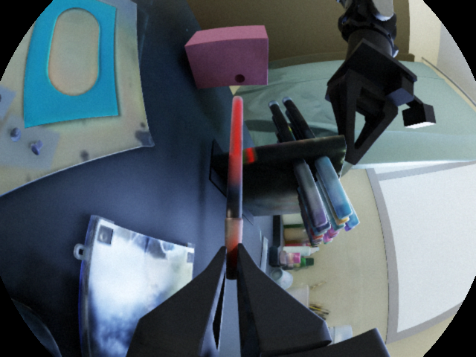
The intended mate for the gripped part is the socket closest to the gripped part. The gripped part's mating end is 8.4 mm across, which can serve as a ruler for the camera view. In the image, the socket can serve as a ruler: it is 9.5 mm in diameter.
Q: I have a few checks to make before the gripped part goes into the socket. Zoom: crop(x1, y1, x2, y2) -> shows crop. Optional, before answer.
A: crop(190, 50, 290, 150)
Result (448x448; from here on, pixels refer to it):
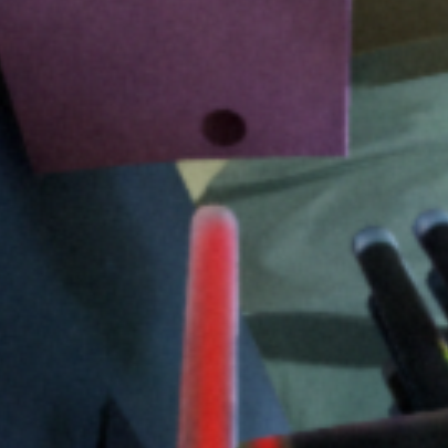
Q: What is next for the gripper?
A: Tilt the gripped part's back end 2 deg left and 14 deg closer to the camera, pivoting on its leading end. Move the gripped part 1.8 mm farther from the camera. Then push it straight in.
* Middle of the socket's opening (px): (223, 128)
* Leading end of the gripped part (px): (214, 213)
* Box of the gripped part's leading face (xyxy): [193, 200, 236, 226]
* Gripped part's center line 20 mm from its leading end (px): (211, 309)
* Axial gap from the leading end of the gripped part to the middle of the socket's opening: 32.5 mm
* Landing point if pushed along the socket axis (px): (222, 120)
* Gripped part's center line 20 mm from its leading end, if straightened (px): (208, 289)
